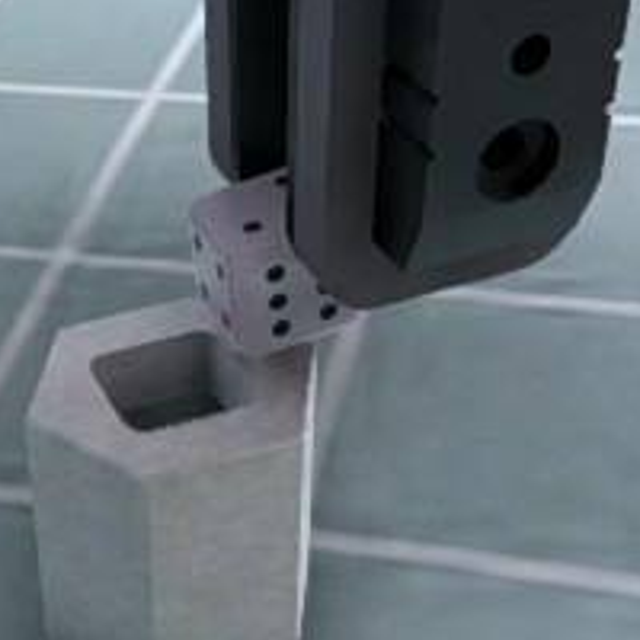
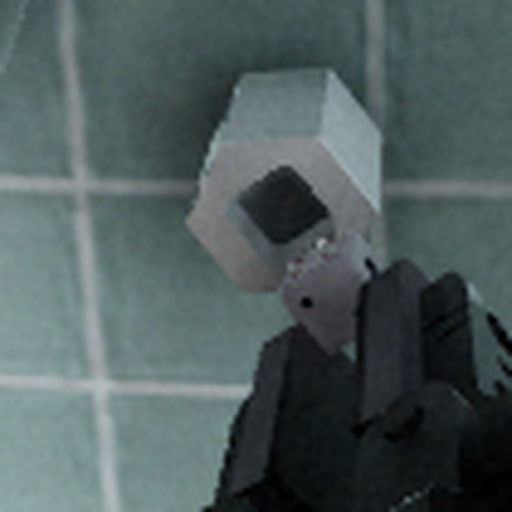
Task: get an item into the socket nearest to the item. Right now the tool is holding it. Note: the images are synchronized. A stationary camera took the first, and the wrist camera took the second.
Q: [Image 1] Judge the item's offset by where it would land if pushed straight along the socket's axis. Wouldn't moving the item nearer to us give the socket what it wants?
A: Yes
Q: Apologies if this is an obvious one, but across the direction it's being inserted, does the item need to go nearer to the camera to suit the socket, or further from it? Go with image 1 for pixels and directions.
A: nearer
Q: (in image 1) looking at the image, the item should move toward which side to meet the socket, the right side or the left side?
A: the left side
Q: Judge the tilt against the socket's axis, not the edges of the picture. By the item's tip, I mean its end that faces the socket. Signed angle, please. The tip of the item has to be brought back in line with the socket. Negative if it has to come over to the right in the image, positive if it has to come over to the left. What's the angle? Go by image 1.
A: 6°
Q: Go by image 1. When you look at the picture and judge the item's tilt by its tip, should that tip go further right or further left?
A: The tip should go further left.
